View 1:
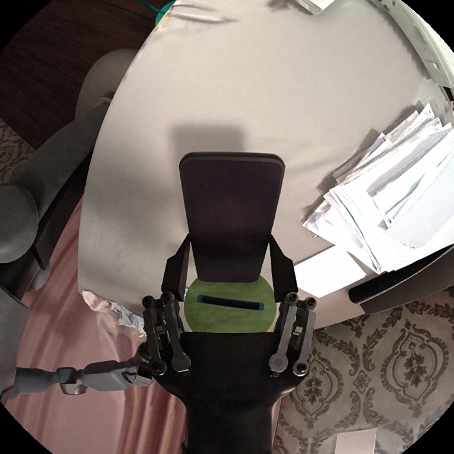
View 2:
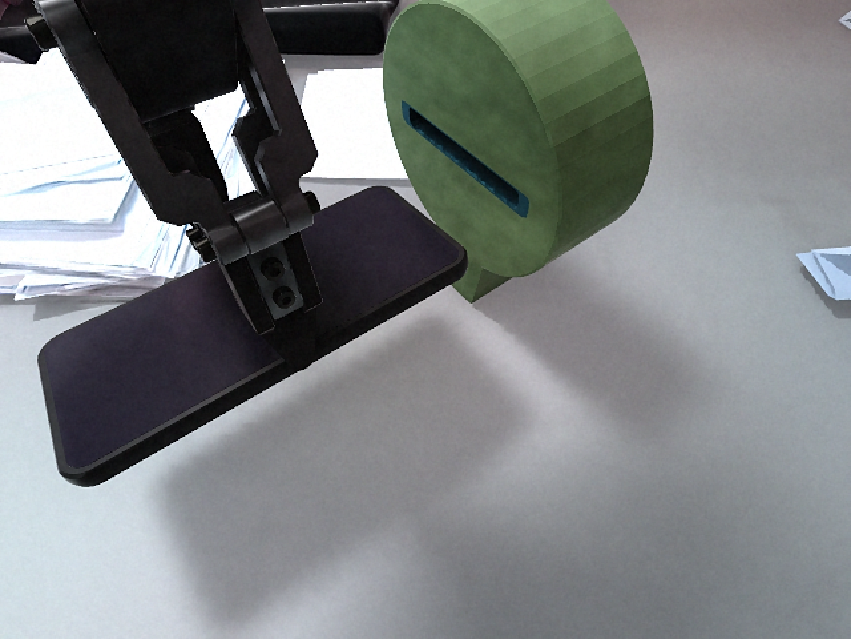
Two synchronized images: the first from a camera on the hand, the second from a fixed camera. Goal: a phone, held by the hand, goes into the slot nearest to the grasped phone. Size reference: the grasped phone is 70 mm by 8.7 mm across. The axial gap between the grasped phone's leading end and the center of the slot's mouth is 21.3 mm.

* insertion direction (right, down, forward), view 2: [0.80, -0.50, 0.32]
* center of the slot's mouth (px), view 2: (459, 155)
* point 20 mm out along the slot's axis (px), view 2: (419, 176)
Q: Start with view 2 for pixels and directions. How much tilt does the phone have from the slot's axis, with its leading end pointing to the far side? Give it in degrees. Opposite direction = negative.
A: -1
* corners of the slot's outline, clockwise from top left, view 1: (202, 295), (259, 302), (259, 309), (200, 302)
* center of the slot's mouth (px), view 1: (230, 303)
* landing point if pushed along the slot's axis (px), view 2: (466, 199)
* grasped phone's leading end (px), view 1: (228, 280)
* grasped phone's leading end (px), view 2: (426, 221)
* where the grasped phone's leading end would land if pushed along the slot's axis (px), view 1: (228, 288)
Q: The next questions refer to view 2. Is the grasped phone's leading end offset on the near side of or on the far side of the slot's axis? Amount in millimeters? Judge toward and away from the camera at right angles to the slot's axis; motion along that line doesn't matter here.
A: far side, 10.9 mm
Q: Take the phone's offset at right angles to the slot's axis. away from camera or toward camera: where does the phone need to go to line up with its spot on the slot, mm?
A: toward camera, 10.9 mm
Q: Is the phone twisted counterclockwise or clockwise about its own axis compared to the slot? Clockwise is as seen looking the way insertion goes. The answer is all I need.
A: counterclockwise
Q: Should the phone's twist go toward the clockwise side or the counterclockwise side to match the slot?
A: clockwise
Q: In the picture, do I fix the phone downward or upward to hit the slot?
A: Fix it upward in the picture.
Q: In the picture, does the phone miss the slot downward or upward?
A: It misses downward in the picture.
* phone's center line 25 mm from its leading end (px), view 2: (376, 247)
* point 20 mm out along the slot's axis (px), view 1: (230, 295)
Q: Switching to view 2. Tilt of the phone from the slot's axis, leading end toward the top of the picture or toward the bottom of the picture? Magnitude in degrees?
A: down, 1°
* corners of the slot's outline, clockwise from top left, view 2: (408, 105), (519, 192), (516, 211), (409, 124)
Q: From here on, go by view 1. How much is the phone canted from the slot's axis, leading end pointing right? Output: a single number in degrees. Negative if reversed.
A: -2
